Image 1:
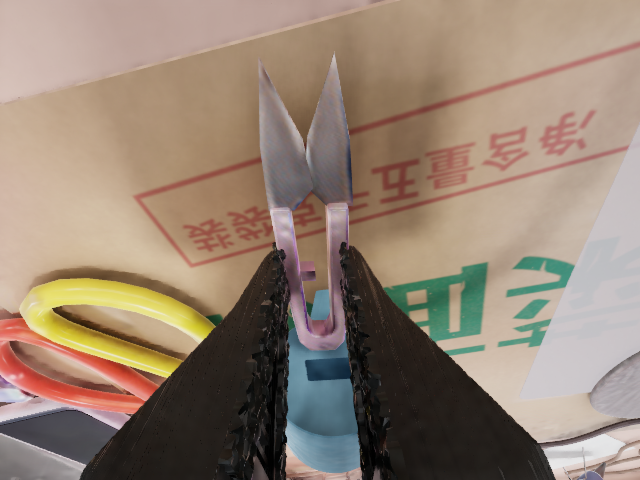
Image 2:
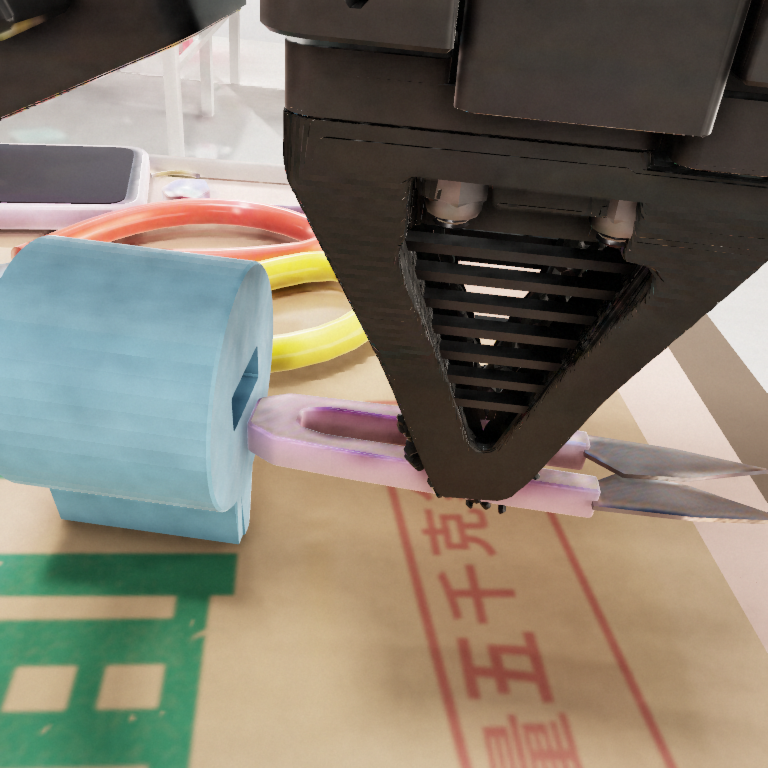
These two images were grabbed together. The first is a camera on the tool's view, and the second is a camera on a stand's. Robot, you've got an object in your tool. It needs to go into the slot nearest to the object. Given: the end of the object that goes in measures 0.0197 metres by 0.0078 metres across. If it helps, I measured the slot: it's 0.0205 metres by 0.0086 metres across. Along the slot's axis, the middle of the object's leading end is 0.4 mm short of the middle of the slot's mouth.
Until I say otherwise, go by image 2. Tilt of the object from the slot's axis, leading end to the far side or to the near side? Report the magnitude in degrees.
1° to the near side

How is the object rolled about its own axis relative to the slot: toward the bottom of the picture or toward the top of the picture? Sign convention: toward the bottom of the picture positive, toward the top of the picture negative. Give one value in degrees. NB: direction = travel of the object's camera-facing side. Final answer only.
-2

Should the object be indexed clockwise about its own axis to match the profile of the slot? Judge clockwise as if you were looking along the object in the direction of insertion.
no

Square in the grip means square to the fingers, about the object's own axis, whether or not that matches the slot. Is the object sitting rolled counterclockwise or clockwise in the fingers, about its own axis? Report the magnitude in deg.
2° clockwise

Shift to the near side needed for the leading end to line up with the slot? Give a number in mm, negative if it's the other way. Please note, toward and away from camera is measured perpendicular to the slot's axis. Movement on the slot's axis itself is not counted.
9.3

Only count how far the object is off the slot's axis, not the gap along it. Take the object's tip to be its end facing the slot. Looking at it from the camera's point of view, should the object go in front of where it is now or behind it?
front

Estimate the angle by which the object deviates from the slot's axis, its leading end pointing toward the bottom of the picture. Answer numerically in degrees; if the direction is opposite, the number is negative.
0

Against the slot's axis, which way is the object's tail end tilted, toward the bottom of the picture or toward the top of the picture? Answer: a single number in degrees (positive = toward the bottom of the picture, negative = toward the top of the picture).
0

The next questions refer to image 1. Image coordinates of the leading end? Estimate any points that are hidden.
(321, 342)

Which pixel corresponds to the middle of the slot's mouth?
(332, 368)

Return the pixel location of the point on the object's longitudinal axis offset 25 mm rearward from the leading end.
(318, 303)

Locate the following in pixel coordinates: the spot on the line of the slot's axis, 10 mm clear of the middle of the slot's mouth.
(331, 355)

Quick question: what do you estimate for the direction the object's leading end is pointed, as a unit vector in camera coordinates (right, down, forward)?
[0.06, 0.73, 0.68]

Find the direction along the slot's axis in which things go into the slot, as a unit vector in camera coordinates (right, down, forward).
[0.04, 0.72, 0.70]

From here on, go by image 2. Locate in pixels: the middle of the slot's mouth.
(245, 387)

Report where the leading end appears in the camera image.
(252, 423)

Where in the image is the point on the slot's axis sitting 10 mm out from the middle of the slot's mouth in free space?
(296, 393)

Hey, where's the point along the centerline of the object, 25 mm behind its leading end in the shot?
(372, 441)

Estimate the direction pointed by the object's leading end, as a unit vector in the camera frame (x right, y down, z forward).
[-0.99, -0.14, 0.02]

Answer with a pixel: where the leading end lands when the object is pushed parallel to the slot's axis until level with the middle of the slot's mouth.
(250, 423)

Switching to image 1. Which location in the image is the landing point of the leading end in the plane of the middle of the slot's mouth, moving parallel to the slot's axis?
(321, 342)

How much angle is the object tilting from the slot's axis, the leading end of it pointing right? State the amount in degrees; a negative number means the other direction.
1

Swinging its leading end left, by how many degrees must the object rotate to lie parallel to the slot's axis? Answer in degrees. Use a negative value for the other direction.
1
